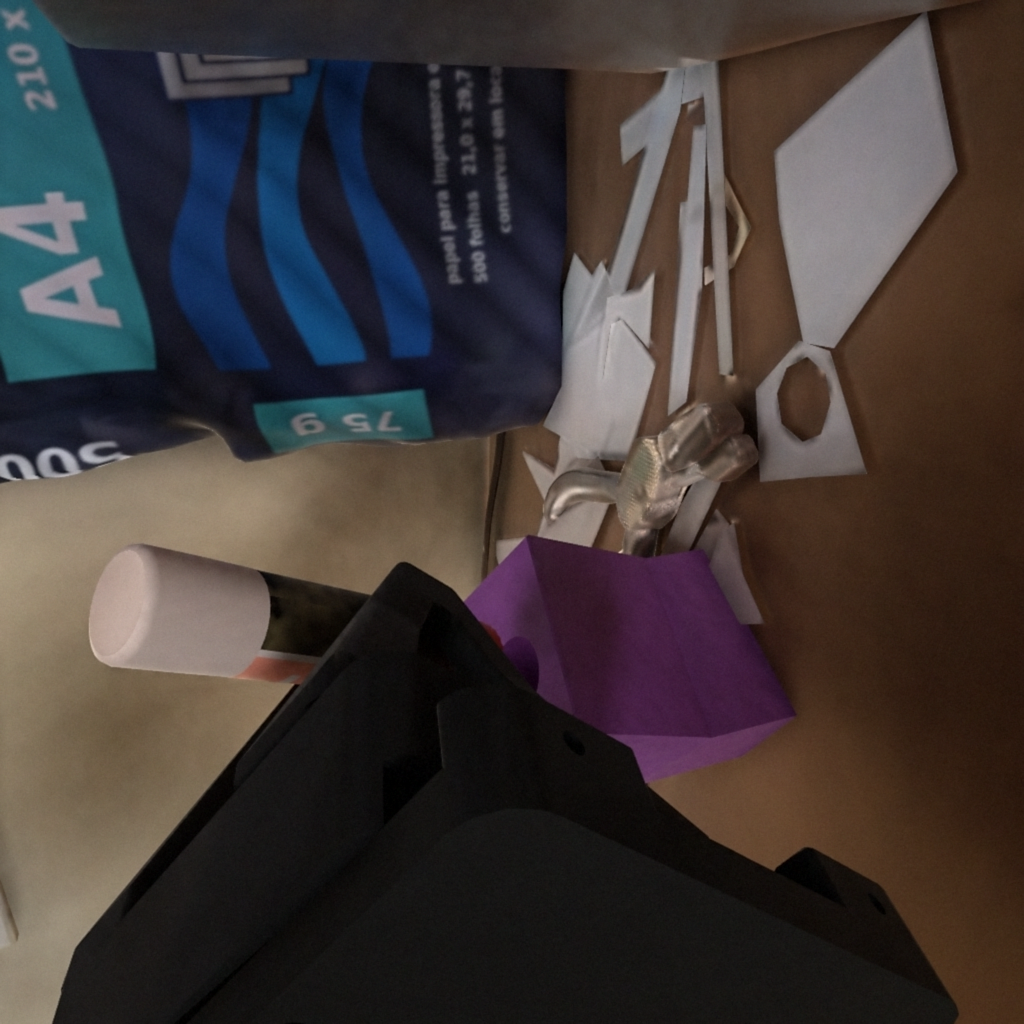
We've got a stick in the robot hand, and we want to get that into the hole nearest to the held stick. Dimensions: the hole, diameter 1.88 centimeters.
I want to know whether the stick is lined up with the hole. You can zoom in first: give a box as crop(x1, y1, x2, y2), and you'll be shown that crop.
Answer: crop(110, 450, 640, 980)
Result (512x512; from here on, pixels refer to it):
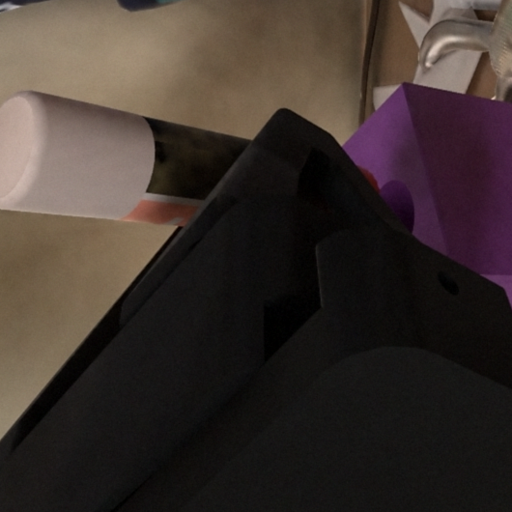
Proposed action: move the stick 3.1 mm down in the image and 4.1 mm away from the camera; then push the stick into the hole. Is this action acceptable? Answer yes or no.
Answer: No. Swing the stick's back end 2° down in the image and 18° away from the camera, pivoting on its leading end. Then make that move, and guide it straight in.
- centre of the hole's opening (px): [391, 218]
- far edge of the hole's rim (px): [371, 216]
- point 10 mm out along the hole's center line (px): [357, 215]
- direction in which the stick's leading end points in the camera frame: [0.61, 0.24, 0.76]
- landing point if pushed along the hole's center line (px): [402, 206]
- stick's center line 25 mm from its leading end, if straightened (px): [255, 193]
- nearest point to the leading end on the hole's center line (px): [343, 214]
